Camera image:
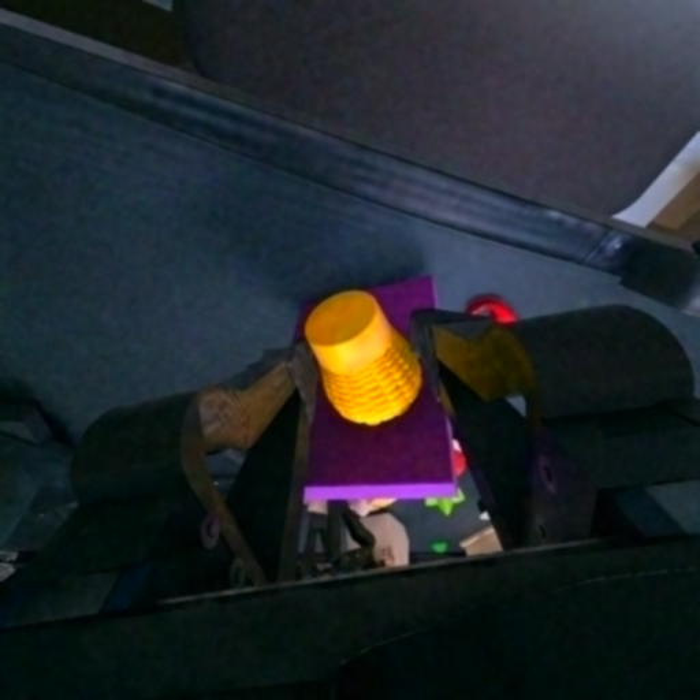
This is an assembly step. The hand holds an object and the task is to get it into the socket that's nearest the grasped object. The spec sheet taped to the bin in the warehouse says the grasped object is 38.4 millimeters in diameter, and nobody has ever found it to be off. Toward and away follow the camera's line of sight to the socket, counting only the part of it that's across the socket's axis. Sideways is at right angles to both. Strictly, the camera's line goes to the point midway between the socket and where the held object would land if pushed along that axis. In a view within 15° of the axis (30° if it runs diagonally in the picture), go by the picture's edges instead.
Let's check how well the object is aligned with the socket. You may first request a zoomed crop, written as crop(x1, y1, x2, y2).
crop(290, 270, 540, 520)
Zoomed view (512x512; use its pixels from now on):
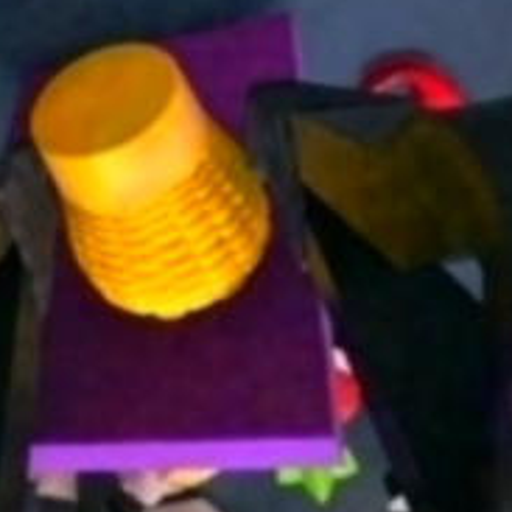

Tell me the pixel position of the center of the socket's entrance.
[177, 236]

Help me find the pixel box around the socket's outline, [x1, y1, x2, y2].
[94, 165, 268, 320]

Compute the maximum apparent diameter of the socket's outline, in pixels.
182 px

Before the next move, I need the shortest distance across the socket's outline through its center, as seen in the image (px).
144 px

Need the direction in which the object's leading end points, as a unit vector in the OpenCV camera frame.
[0.36, 0.64, 0.68]

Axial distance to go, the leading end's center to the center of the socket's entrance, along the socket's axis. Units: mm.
14.0 mm

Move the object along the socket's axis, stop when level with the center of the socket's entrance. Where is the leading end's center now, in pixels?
[196, 270]

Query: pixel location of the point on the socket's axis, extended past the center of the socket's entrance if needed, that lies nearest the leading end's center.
[157, 200]

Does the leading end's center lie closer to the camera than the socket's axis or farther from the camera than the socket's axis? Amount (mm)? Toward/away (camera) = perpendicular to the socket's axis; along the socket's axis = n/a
Closer, 10.6 mm

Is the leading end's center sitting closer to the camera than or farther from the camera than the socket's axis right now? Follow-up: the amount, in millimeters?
Closer, 10.6 mm

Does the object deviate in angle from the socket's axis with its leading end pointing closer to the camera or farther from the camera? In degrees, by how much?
Closer, 1.1°

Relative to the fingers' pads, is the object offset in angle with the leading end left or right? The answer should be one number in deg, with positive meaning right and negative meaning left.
9.5

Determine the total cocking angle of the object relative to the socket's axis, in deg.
1.1°
